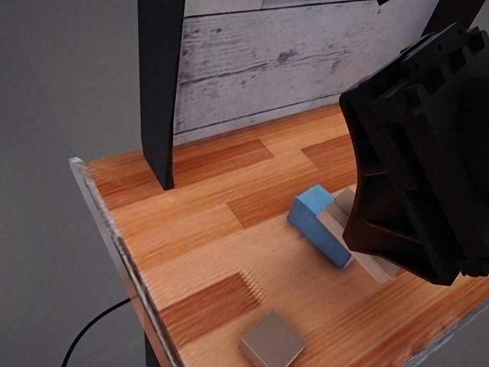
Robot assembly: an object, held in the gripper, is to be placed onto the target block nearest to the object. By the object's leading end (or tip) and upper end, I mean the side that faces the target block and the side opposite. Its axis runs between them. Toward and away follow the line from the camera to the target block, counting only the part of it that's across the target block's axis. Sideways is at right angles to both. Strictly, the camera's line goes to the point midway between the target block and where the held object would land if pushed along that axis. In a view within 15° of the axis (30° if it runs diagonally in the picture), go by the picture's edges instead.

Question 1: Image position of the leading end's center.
[357, 237]
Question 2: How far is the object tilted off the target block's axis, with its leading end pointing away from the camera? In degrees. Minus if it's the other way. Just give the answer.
10
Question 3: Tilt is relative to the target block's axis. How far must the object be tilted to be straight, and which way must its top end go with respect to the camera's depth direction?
10 degrees, top end away from the camera
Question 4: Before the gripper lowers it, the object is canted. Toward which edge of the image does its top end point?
Right
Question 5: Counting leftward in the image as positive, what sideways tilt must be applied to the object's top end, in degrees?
14°
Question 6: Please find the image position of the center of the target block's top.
[335, 213]
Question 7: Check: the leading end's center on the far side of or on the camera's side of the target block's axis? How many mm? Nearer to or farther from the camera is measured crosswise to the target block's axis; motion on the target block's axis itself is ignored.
Camera's side, 24.8 mm
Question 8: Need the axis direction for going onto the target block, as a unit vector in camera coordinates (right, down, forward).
[-0.17, 0.68, 0.71]
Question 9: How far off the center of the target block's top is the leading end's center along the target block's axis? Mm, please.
15.0 mm
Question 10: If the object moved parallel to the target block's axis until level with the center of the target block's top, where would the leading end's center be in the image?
[350, 250]
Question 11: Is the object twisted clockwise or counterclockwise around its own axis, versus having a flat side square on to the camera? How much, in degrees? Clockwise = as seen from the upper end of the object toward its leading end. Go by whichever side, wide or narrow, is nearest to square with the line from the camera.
Counterclockwise, 12°
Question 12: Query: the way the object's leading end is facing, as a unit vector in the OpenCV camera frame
[-0.26, 0.44, 0.86]
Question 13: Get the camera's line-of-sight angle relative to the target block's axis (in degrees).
45°
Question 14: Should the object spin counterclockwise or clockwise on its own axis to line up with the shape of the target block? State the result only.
Clockwise
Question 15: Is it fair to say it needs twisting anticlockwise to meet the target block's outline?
No
